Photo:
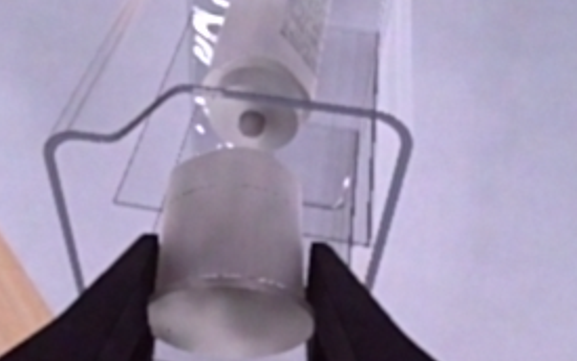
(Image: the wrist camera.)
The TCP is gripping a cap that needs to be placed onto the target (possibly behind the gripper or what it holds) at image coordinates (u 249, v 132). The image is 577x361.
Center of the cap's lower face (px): (234,187)
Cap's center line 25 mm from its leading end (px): (228,318)
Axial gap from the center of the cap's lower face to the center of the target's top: 17.6 mm
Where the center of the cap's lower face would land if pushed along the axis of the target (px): (250,121)
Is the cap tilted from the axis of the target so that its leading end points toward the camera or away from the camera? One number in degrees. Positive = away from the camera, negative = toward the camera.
-4
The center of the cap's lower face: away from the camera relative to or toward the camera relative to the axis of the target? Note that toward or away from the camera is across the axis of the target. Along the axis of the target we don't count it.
Toward
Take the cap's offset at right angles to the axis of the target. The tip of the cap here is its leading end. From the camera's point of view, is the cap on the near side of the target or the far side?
The near side.
